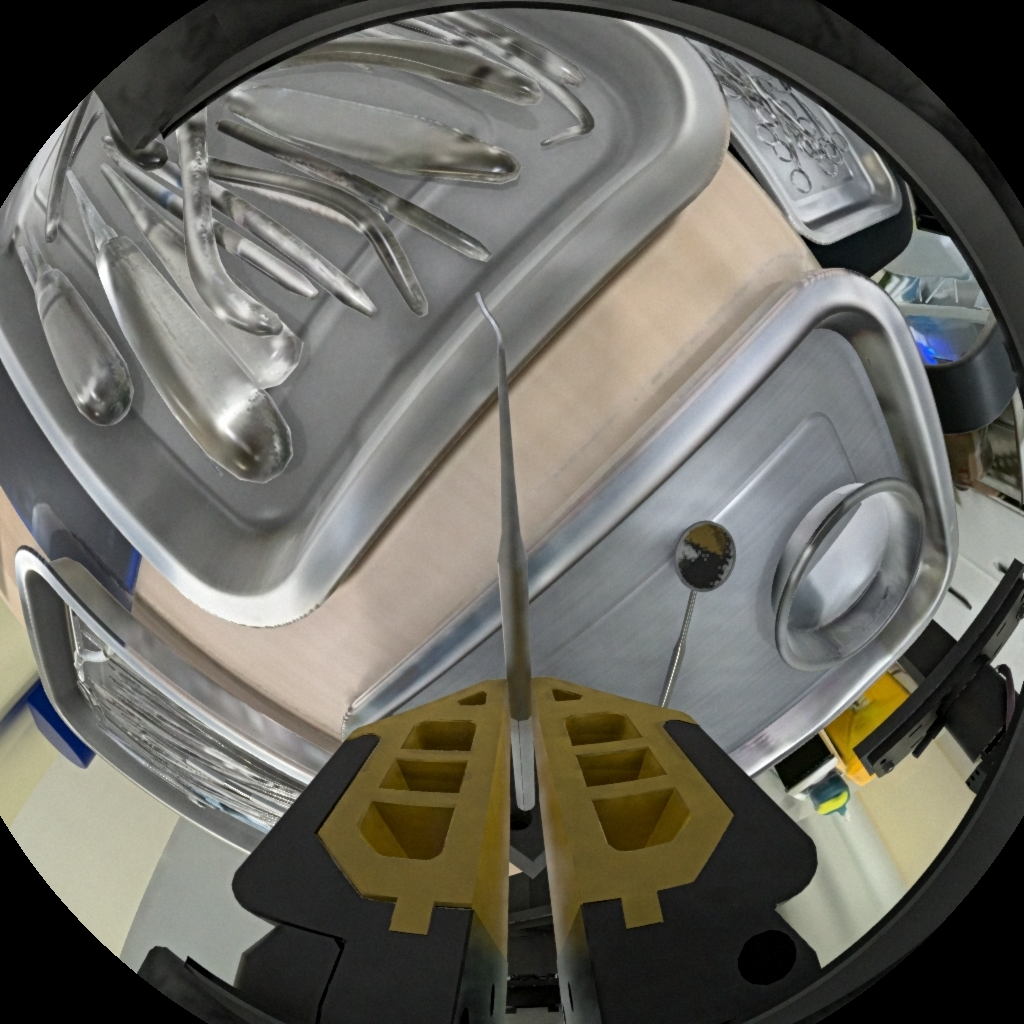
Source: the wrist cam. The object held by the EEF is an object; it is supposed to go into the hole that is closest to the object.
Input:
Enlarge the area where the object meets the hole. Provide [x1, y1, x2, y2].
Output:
[480, 750, 590, 860]
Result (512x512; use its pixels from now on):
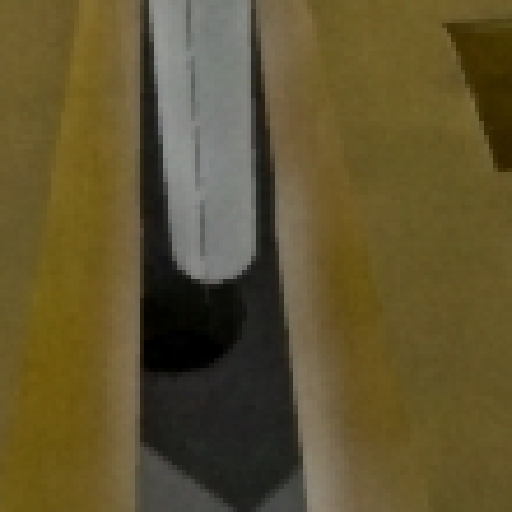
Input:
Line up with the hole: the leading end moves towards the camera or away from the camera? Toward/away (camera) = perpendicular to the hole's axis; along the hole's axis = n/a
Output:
Away
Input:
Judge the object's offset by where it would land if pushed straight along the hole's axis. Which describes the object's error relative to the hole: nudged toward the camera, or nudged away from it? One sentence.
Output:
It's nudged toward the camera.
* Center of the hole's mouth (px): (172, 313)
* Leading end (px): (213, 252)
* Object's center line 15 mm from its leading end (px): (208, 148)
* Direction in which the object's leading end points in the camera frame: [0.05, 0.92, 0.38]
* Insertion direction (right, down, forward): [0.04, 0.93, 0.37]
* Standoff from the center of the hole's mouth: 14 mm
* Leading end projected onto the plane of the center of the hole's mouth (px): (216, 331)
